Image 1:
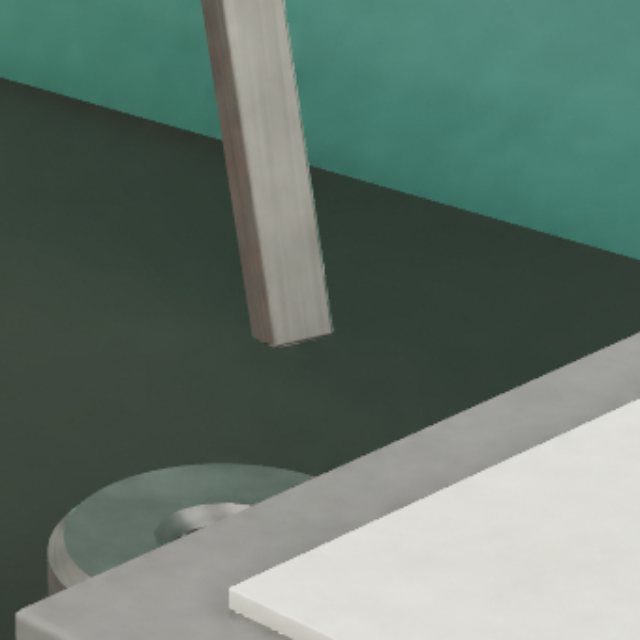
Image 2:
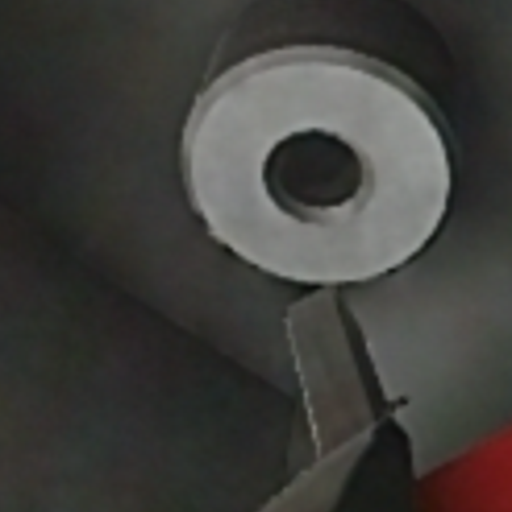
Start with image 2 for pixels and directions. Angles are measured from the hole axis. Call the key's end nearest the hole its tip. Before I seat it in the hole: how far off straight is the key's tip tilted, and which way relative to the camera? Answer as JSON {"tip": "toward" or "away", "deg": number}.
{"tip": "away", "deg": 13}
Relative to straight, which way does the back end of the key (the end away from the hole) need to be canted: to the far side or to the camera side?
Far side
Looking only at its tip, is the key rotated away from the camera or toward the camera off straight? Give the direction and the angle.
Away from the camera, 13°
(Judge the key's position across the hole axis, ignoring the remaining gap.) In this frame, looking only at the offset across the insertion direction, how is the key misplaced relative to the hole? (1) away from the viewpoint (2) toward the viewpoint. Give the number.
1
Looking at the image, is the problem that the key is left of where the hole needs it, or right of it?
It's right of it.
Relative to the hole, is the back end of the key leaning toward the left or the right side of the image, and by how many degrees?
Toward the right side, 10 degrees
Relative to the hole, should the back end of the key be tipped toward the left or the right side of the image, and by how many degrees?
Toward the left side, 10 degrees
